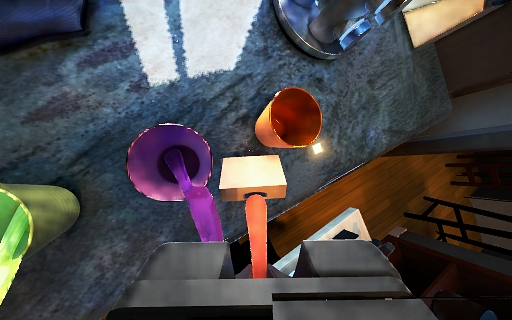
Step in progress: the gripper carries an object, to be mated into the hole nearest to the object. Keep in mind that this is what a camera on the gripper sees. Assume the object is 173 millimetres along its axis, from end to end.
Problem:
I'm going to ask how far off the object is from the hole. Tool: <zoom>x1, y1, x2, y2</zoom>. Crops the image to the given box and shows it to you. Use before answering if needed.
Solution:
<zoom>220, 160, 320, 260</zoom>
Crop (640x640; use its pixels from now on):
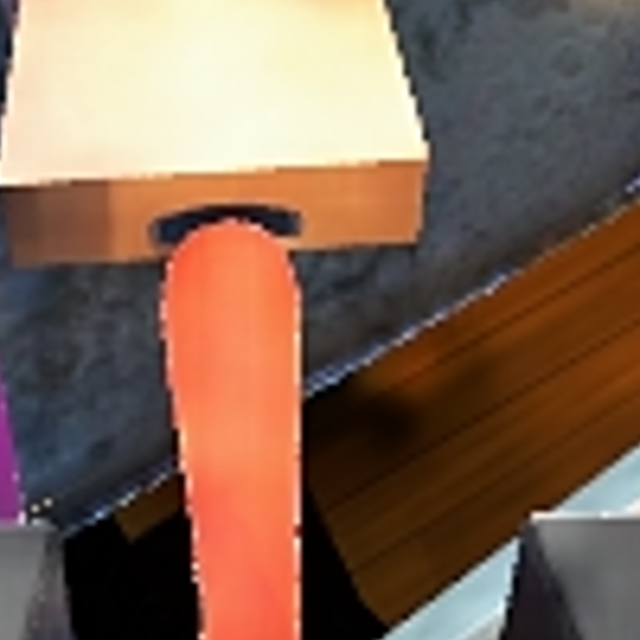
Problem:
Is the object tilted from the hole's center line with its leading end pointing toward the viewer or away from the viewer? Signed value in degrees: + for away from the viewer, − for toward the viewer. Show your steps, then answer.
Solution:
If it were straight, the object would be seen about 48° from end-on
It's seen about 56° from end-on
Its tail end leans 56 - 48 = 8° away from the viewer, so its leading end points toward the viewer
So: -8
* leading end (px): x=228, y=228
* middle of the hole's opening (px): x=226, y=223
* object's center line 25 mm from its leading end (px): x=237, y=359
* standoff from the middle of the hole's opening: 1.3 mm
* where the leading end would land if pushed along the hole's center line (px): x=227, y=222
